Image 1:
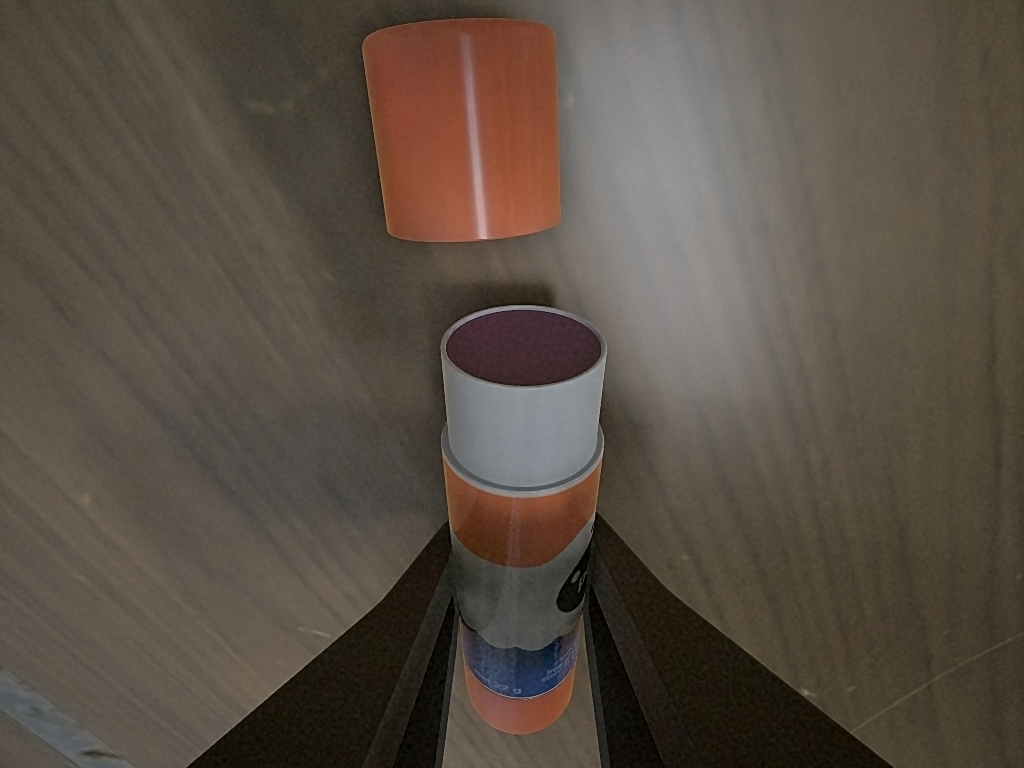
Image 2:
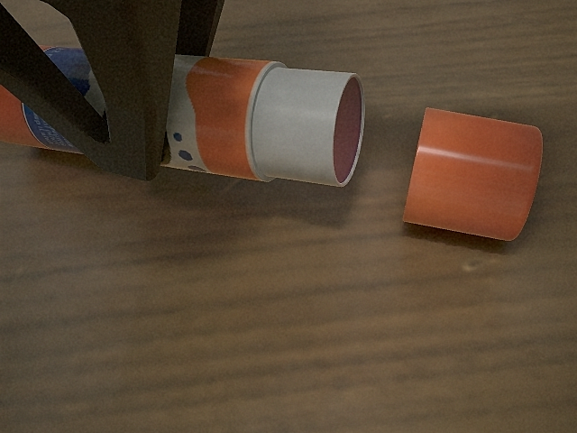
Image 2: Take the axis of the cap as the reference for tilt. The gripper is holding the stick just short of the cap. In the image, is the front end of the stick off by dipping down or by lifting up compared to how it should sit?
up
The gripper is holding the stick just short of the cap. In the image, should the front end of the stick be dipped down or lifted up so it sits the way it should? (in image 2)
down
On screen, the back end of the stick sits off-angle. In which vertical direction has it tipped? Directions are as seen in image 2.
Down
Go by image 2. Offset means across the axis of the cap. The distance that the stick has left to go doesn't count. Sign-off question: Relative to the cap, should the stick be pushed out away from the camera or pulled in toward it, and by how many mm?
Out away from the camera, 15 mm
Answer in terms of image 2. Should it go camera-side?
No.
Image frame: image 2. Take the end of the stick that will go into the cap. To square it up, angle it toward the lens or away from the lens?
Away from the lens
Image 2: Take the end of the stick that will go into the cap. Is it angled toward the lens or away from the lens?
Toward the lens
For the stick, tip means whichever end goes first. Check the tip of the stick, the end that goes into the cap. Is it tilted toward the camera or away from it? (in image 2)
Toward the camera
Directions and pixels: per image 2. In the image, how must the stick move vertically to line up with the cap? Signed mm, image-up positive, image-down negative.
-5 mm
